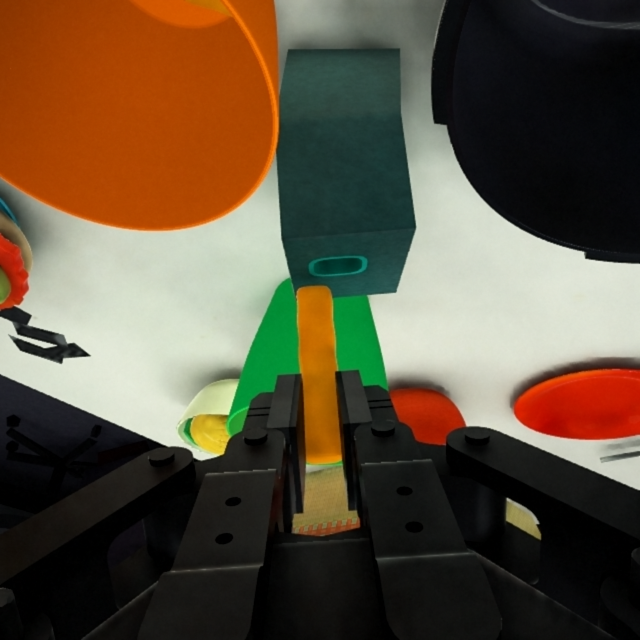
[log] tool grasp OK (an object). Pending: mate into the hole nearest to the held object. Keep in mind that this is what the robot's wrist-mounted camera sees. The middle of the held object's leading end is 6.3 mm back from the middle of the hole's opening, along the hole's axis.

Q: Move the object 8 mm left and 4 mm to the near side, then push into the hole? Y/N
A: No. That move goes the wrong way. Tilt the object's tail end 13° to the far side, pivoting on its leading end. Move the object 8 mm right and 4 mm to the near side. Then guide it straight in.
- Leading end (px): (313, 291)
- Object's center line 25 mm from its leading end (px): (317, 361)
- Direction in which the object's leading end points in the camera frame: [-0.06, -0.88, 0.48]
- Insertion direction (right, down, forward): [-0.07, -0.96, 0.28]
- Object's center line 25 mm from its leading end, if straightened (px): (319, 367)
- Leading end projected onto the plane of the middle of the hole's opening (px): (312, 273)
